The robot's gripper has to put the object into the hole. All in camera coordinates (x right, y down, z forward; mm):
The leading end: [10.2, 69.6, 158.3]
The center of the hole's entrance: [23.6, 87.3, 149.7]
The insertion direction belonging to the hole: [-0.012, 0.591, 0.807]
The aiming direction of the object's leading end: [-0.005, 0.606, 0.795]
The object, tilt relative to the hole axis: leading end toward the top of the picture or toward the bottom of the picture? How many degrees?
1° down
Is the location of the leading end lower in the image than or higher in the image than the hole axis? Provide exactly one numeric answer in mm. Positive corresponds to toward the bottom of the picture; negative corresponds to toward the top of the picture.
-19.4
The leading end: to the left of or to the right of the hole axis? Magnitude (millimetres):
13.4 mm left
